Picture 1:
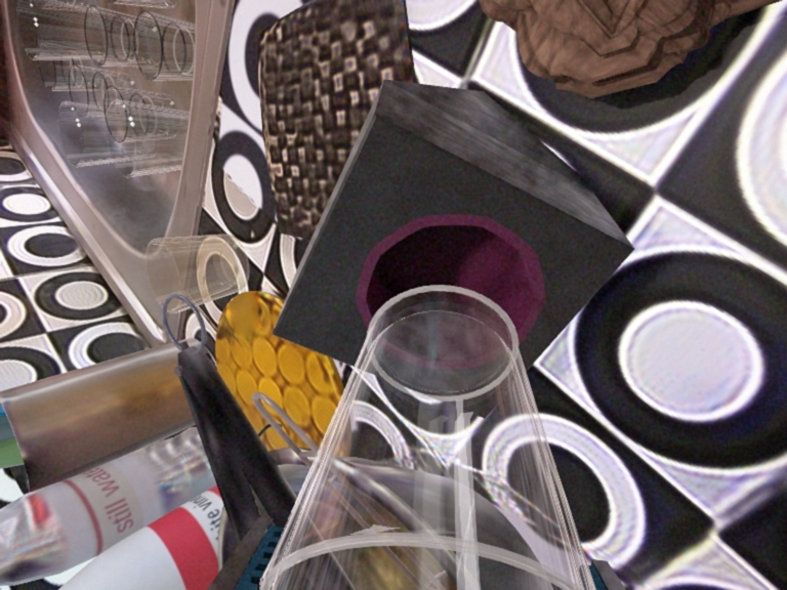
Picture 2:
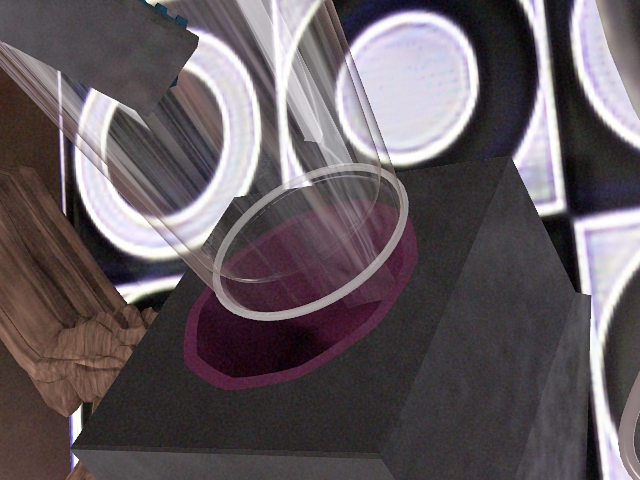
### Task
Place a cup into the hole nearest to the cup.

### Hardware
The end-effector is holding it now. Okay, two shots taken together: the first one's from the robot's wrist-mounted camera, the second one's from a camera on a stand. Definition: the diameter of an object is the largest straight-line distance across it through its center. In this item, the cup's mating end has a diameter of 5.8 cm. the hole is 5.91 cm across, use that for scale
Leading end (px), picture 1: (441, 346)
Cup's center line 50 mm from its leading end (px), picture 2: (209, 77)
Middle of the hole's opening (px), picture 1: (449, 299)
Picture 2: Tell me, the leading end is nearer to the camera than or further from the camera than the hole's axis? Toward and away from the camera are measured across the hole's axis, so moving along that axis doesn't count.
Nearer
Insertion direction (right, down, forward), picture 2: [0.45, 0.73, 0.51]
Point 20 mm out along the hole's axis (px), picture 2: (258, 230)
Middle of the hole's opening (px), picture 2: (296, 288)
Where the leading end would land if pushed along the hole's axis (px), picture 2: (334, 279)
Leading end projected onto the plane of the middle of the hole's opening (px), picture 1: (439, 322)
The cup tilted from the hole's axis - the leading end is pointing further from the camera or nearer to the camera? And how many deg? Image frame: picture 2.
Further, 4.4°
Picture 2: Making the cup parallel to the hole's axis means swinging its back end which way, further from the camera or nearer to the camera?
Further
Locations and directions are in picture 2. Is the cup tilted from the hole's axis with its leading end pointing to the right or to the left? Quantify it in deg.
Left, 0.3°
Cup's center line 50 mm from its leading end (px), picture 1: (434, 470)
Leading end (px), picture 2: (309, 240)
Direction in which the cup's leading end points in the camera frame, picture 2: [0.43, 0.70, 0.58]
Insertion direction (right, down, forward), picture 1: [0.04, -0.55, 0.83]
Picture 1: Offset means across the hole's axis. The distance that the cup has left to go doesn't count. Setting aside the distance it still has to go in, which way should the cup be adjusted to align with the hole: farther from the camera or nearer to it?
Nearer
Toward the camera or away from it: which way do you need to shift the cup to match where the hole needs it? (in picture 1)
Toward
